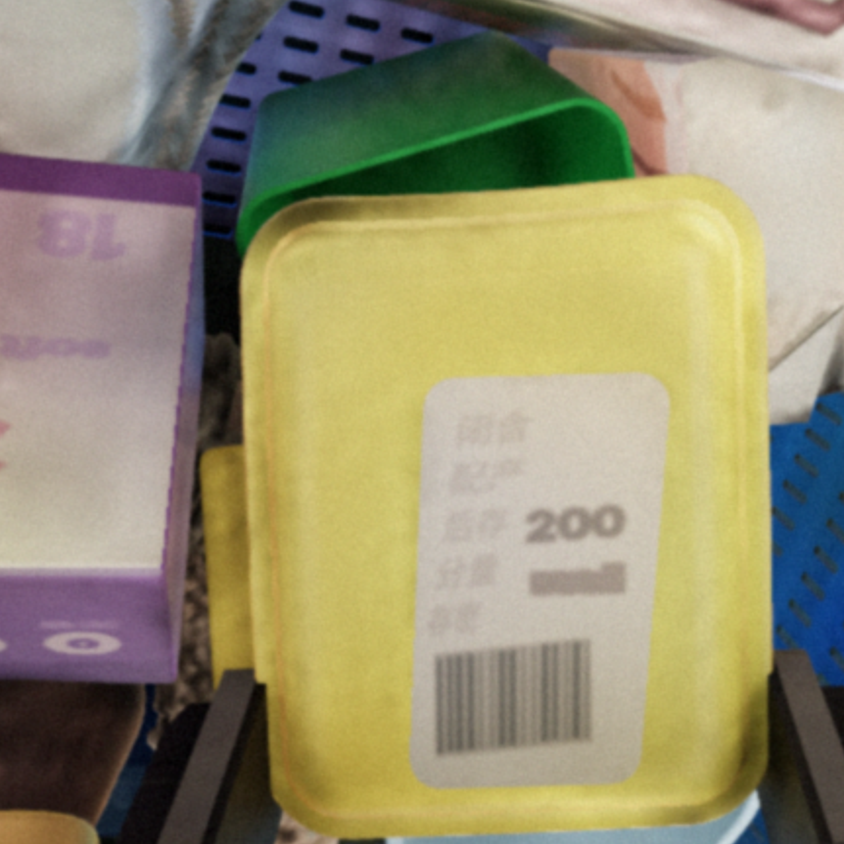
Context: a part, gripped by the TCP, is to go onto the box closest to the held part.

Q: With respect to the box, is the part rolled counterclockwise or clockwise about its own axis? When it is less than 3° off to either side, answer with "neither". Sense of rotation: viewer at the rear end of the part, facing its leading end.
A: clockwise
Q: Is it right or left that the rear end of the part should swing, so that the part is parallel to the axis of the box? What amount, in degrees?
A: right, 5°
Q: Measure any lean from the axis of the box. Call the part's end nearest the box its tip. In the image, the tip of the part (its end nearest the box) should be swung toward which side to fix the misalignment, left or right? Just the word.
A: left
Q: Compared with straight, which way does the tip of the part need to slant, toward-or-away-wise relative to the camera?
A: Toward the camera
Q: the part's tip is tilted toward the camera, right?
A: no
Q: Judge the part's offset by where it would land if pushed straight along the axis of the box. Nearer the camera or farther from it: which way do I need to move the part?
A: Farther from it.
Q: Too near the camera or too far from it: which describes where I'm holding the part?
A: Too near the camera.
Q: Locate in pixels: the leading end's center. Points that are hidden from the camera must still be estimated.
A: x=486, y=508
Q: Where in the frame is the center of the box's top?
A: x=485, y=361
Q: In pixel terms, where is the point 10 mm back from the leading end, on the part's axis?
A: x=481, y=521
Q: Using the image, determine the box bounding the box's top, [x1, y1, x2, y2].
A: [215, 81, 692, 589]
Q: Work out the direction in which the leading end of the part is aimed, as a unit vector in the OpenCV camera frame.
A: [0.00, -0.07, 1.00]
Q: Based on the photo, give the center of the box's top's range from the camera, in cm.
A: 19.3 cm
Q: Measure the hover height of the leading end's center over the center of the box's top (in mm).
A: 45.2 mm
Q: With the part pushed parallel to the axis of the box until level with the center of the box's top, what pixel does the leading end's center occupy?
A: x=435, y=360
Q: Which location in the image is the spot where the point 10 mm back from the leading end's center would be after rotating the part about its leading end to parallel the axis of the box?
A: x=500, y=551
